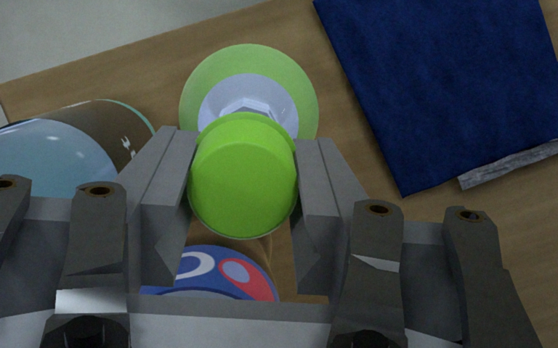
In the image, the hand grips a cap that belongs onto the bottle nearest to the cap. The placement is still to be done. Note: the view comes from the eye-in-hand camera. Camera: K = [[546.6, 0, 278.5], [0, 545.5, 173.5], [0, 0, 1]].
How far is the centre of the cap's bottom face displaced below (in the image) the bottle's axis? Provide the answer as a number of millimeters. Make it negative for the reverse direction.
1.6
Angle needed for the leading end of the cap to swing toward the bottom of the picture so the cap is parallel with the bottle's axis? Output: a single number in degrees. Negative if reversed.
6.8
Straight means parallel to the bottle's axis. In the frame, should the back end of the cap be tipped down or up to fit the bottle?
up
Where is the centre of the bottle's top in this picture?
x=247, y=137
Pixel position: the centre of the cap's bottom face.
x=244, y=164
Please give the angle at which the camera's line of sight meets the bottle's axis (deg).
9.0°
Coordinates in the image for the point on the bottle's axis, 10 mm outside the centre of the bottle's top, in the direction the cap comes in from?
x=247, y=142
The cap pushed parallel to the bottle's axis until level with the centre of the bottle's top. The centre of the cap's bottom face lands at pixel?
x=246, y=141
